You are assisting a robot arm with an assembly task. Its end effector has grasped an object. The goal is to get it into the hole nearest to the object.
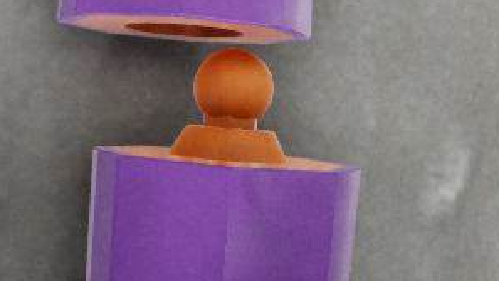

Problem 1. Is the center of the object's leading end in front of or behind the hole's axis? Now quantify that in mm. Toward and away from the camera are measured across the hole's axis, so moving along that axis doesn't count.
Hard to tell from this view: somewhere between 13.0 mm in front and 1.0 mm in front. A closer look or another angle would help.
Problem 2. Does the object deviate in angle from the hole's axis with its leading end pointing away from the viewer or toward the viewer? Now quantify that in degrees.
1° away
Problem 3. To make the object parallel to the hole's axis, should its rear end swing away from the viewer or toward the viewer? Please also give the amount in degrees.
1° away
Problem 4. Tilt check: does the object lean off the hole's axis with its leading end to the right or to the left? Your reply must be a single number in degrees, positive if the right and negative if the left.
1
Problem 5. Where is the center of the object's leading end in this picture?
(236, 48)
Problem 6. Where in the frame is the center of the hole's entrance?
(184, 29)
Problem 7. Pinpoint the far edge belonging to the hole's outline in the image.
(186, 34)
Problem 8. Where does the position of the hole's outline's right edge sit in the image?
(242, 34)
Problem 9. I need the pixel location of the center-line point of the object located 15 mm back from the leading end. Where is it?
(227, 157)
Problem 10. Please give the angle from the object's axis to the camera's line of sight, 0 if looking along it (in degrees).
85
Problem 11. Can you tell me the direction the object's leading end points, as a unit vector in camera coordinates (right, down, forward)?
[0.08, -0.99, 0.08]
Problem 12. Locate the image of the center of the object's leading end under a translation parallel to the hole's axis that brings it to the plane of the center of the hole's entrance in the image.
(237, 30)
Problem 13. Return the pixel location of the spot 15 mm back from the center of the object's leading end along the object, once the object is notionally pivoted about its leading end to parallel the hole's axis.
(228, 157)
